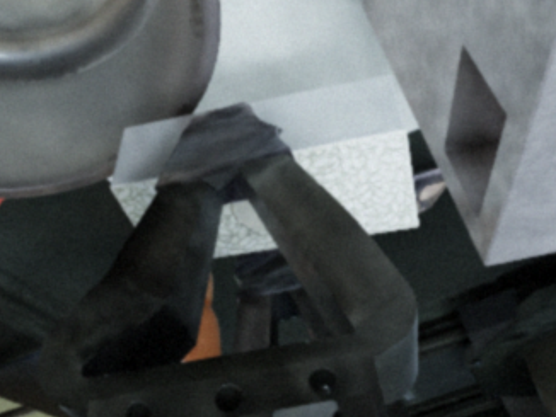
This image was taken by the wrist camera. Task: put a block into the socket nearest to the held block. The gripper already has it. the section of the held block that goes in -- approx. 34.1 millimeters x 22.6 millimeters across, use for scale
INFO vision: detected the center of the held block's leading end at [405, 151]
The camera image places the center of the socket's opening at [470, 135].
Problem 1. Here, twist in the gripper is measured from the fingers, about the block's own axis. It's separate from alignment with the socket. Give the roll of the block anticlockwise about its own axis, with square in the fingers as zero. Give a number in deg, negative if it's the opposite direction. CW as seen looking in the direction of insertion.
+7
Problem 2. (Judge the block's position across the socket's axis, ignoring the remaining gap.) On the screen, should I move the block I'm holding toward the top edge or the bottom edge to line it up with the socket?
top
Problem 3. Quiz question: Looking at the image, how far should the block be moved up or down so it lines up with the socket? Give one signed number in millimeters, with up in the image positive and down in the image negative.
+0.8 mm
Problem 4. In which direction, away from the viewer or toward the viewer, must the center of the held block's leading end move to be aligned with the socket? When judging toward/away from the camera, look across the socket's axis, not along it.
Toward
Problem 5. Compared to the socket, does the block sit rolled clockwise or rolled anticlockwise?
Anticlockwise
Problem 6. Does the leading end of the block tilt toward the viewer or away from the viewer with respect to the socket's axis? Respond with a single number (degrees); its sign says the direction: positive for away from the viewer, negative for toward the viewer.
-11
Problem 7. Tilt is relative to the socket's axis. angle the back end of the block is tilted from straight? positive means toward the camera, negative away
-11°
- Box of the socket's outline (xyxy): [443, 43, 507, 220]
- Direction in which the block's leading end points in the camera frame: [0.97, -0.19, -0.14]
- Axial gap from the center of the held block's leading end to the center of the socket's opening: 11.6 mm
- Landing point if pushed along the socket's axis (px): [449, 142]
